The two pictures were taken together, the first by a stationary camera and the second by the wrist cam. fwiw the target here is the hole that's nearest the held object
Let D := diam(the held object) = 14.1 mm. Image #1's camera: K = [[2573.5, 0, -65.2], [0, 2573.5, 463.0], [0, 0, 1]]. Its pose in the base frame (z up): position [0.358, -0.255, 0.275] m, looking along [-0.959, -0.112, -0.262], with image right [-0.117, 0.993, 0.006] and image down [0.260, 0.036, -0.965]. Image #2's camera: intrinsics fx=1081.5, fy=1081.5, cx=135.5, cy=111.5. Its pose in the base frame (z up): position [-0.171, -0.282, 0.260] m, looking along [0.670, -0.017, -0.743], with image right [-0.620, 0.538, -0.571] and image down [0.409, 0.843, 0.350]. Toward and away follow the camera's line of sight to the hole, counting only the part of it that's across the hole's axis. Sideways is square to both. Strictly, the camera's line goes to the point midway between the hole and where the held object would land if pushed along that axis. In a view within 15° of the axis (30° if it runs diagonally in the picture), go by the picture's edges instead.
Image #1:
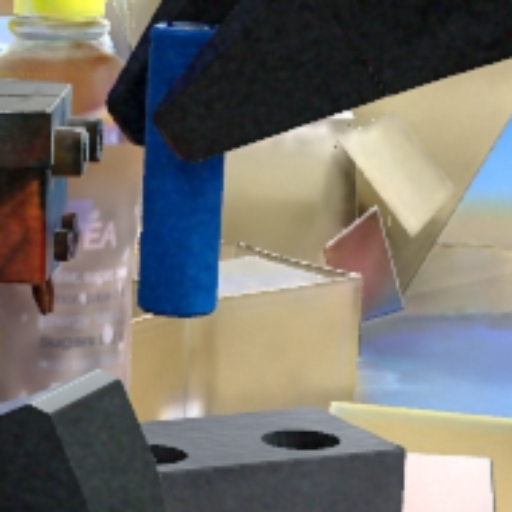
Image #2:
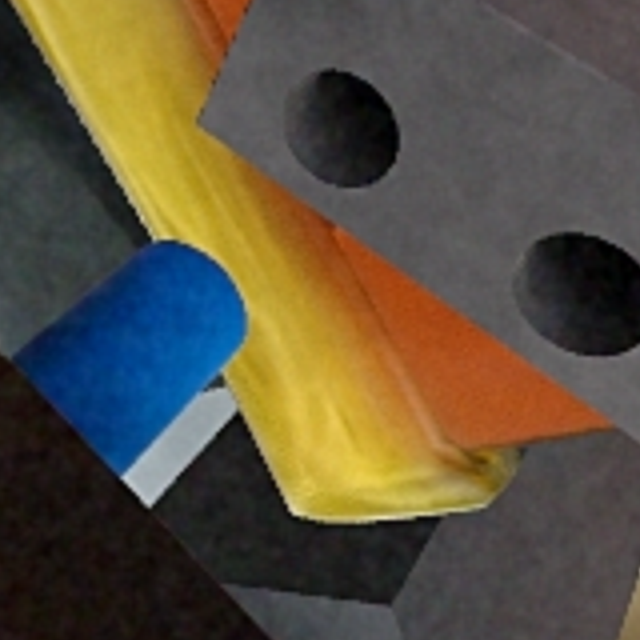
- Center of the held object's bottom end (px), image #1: (176, 310)
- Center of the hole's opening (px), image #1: (146, 454)
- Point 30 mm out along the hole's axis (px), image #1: (151, 293)
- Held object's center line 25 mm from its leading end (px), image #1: (183, 170)
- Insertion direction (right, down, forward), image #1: [-0.01, 0.97, 0.26]
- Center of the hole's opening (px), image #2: (338, 129)
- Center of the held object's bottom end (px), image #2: (190, 298)
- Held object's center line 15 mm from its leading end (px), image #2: (105, 378)
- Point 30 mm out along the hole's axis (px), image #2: (204, 241)
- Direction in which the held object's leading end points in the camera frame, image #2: [0.56, -0.37, 0.74]
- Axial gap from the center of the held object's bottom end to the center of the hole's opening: 28.6 mm
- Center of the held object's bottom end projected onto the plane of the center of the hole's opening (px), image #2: (315, 186)
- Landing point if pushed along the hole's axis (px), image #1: (171, 465)
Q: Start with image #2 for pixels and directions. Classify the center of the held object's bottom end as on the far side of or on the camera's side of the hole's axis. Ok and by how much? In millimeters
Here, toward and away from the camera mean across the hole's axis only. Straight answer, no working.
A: 8.0 mm to the far side
